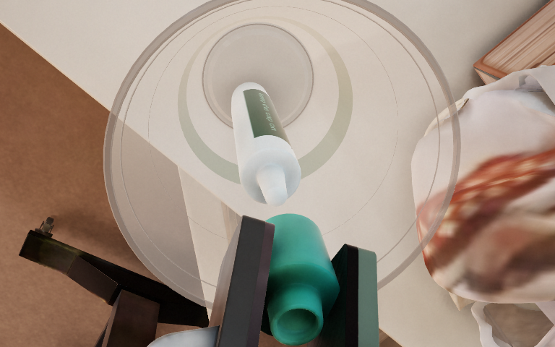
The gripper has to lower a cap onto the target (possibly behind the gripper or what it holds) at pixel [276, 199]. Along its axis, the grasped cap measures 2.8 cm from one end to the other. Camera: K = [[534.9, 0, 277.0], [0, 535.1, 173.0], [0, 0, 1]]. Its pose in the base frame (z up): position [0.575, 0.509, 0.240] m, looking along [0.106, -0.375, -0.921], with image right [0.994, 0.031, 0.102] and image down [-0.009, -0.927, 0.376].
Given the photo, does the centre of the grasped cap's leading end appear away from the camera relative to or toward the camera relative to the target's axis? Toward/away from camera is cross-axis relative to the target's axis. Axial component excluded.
Away

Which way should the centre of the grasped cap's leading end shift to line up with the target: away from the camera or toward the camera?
Toward
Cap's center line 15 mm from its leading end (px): (291, 284)
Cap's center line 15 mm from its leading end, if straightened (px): (293, 280)
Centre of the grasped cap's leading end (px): (285, 245)

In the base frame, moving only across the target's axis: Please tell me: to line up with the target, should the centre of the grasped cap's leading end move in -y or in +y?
+y

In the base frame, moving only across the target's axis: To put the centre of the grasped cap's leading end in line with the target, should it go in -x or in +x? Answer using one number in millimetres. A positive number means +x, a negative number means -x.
0
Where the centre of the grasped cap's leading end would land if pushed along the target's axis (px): (277, 211)

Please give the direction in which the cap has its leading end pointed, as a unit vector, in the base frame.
[0.03, 0.07, -1.00]
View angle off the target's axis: 26°

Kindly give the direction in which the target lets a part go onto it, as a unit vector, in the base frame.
[0.00, 0.00, -1.00]

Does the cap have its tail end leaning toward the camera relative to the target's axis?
No

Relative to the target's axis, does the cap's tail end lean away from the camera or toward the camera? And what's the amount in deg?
Away, 3°
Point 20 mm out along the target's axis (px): (285, 235)
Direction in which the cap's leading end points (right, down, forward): [-0.07, -0.44, 0.90]
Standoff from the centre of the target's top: 18 mm

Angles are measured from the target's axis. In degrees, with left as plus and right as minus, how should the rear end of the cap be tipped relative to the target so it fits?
-3°

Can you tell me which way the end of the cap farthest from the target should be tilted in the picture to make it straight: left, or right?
Right
